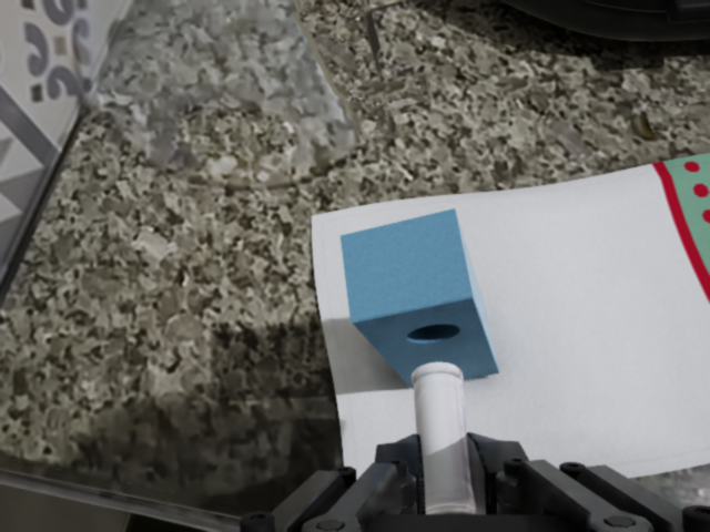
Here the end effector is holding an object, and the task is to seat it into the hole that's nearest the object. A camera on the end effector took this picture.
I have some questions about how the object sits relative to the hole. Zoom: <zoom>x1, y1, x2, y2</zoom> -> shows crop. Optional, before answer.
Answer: <zoom>300, 212, 620, 532</zoom>
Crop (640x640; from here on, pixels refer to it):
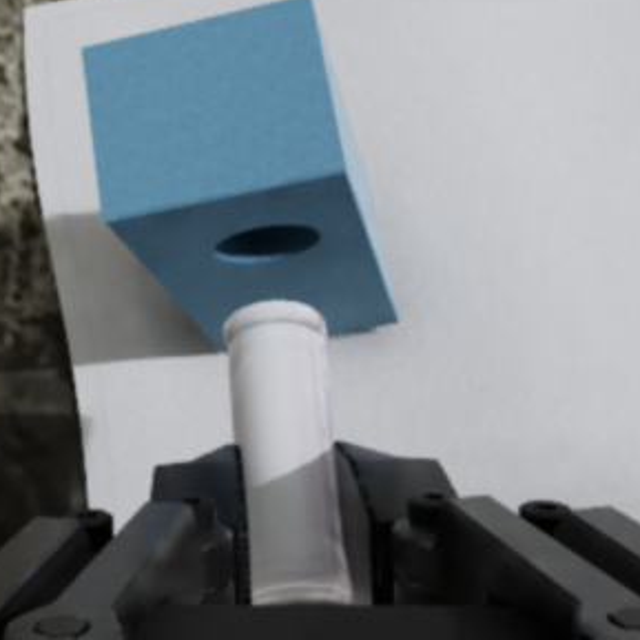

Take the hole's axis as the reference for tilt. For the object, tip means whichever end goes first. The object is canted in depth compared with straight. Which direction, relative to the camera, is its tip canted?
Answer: Away from the camera

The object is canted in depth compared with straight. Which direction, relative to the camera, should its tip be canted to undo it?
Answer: Toward the camera

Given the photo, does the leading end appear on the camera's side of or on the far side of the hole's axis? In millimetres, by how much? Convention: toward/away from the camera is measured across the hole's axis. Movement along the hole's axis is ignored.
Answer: 6.2 mm to the far side

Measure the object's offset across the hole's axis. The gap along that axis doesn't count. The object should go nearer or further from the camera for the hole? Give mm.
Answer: Nearer, 6.2 mm.

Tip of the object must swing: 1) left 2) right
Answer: 1

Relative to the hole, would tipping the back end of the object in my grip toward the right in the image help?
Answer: Yes

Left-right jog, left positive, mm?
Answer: -1.2 mm

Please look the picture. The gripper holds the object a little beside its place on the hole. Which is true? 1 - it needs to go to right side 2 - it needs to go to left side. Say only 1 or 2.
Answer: 1
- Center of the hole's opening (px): (266, 244)
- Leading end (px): (273, 324)
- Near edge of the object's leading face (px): (270, 299)
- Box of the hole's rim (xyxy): [213, 224, 320, 262]
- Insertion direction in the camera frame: [-0.11, -0.90, 0.42]
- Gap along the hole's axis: 13.0 mm
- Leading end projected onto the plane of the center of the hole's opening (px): (261, 255)
